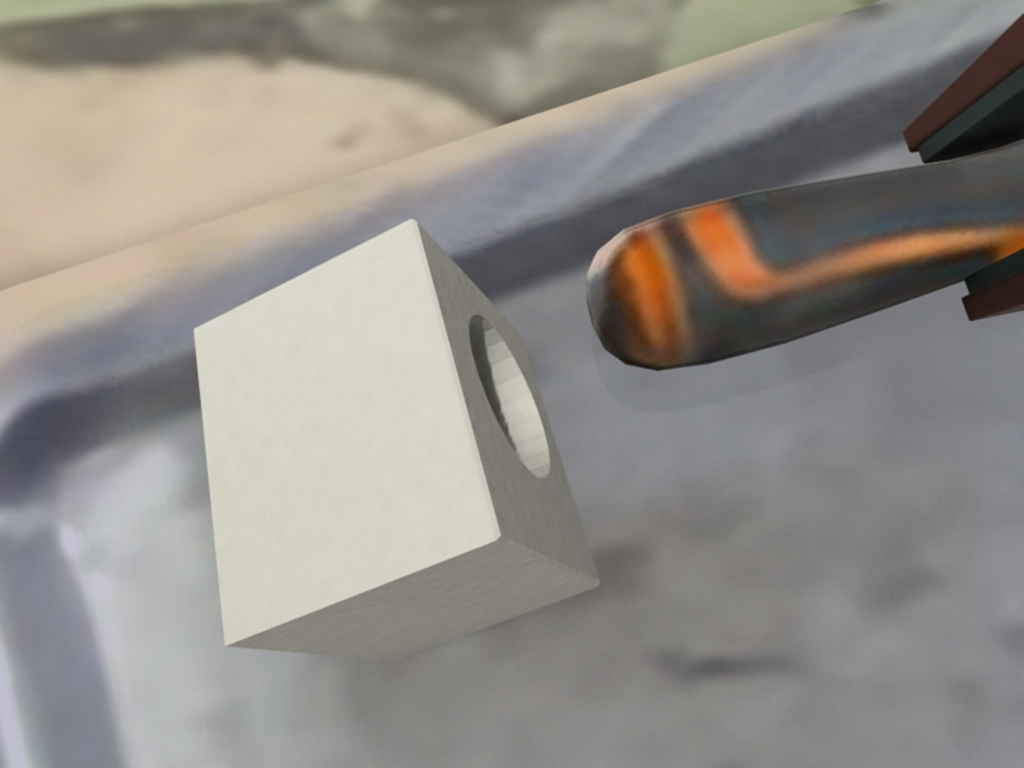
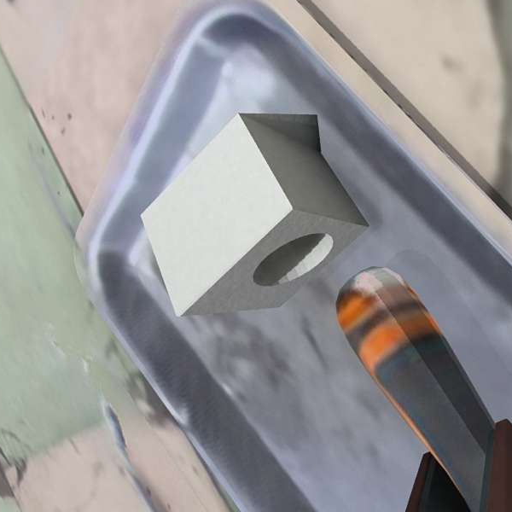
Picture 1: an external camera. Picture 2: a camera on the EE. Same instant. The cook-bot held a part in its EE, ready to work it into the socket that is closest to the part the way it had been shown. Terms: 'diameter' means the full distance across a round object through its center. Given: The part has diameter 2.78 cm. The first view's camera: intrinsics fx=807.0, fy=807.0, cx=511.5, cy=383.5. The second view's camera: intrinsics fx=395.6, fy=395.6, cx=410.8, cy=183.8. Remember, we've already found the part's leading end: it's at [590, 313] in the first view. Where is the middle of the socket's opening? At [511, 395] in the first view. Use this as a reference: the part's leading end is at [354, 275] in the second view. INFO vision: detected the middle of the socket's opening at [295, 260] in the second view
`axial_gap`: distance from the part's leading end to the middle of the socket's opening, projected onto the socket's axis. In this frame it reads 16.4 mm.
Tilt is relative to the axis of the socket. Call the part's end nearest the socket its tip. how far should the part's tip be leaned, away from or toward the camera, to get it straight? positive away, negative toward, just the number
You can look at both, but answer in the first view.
+11°
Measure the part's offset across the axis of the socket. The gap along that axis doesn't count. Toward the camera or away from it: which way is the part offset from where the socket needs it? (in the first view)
Away
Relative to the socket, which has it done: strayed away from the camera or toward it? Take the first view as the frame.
away
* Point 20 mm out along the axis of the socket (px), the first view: [620, 348]
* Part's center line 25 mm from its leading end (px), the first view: [726, 278]
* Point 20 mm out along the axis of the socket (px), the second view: [320, 308]
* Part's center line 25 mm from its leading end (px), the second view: [395, 336]
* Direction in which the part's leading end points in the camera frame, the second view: [-0.59, -0.79, 0.18]
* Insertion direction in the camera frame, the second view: [-0.55, -0.72, 0.42]
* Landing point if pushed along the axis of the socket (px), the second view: [332, 239]
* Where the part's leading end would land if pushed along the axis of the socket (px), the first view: [509, 349]
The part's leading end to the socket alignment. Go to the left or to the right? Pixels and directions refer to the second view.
Left
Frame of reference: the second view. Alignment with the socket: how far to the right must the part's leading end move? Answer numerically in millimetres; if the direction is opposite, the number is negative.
-14.8
